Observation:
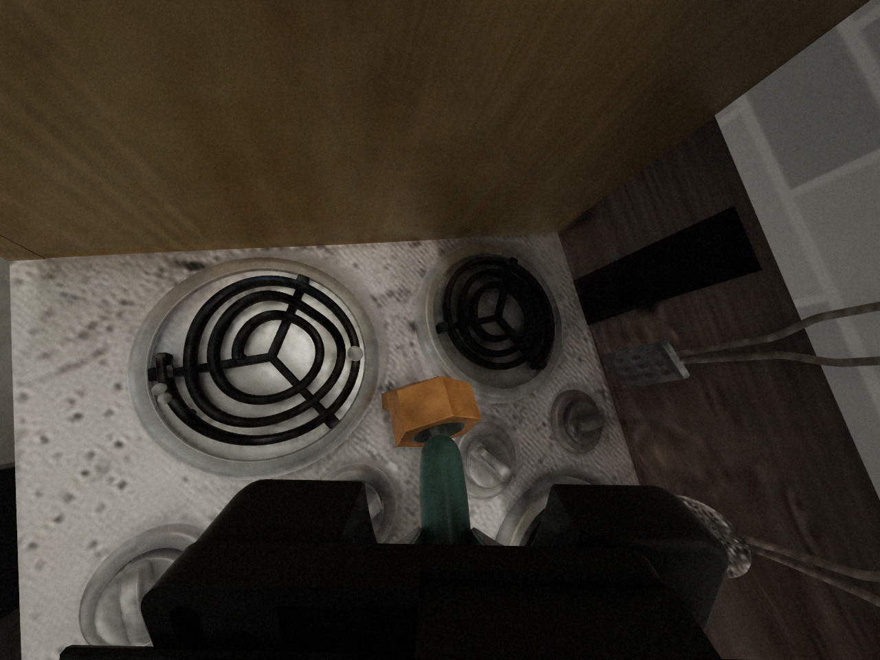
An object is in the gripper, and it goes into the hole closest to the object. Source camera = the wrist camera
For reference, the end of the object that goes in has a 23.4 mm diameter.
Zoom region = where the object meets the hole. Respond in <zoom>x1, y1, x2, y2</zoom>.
<zoom>330, 400, 500, 570</zoom>
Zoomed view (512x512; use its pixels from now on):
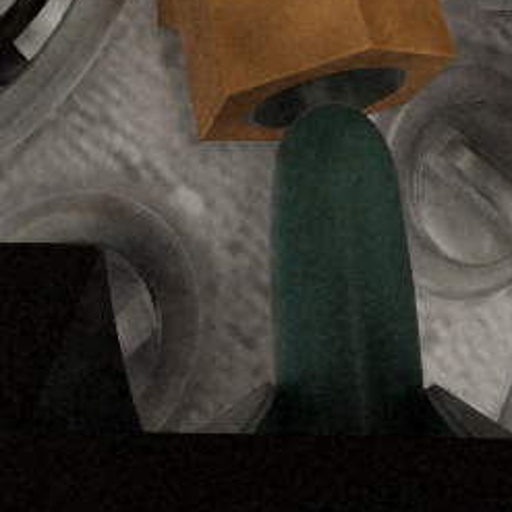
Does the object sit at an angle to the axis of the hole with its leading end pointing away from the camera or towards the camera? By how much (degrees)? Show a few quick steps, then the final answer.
If it were straight, the object would be seen about 76° from end-on
It's seen about 70° from end-on
Its tail end leans 76 - 70 = 6° towards the camera, so its leading end points away from the camera
Final answer: Away, 6 deg
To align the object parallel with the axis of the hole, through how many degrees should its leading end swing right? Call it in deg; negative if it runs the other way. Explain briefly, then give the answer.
Leading end at (328, 104)
30 mm back along its center line: (342, 284)
If it were straight, that would be at (372, 281)
The difference has a component of 29.9 px left
At about 6.01 px/mm, that's 29.9 / 6.01 = 5.0 mm
Its tail end leans asin(5.0 / 30) = 10° that way, so its leading end points right
Final answer: -10
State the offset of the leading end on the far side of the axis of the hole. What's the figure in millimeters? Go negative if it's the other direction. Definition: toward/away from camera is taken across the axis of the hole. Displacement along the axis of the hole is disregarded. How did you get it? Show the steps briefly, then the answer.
Leading end at (328, 104), hole at (327, 99)
Gap along the axis ≈ 0.9 mm
Pushed straight in, it lands at (327, 100)
Its miss has a component of 0.3 px away from the camera
Scale that way ≈ 1.41 px/mm
Offset = 0.3 / 1.41 = 0.2 mm
Final answer: 0.2
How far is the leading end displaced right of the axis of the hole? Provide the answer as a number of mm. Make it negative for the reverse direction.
-0.1
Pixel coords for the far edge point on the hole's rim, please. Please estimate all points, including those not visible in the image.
(331, 118)
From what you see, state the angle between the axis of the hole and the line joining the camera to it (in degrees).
75 deg
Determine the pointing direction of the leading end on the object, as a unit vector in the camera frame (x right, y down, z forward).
[-0.08, -0.77, 0.63]
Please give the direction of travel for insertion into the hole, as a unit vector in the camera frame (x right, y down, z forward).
[-0.25, -0.80, 0.54]
